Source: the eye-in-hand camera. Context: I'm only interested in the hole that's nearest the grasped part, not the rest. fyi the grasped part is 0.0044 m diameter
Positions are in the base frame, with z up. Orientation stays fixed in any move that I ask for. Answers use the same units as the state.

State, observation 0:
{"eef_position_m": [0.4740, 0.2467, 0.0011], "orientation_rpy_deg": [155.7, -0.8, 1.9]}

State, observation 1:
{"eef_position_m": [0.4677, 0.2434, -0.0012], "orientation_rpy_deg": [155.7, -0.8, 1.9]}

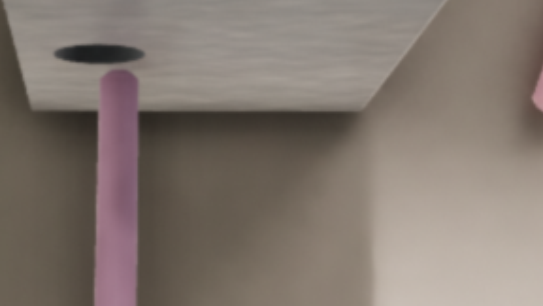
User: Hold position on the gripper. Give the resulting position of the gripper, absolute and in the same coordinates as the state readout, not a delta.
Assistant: [0.4677, 0.2434, -0.0012]
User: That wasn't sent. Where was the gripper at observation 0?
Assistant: [0.4740, 0.2467, 0.0011]
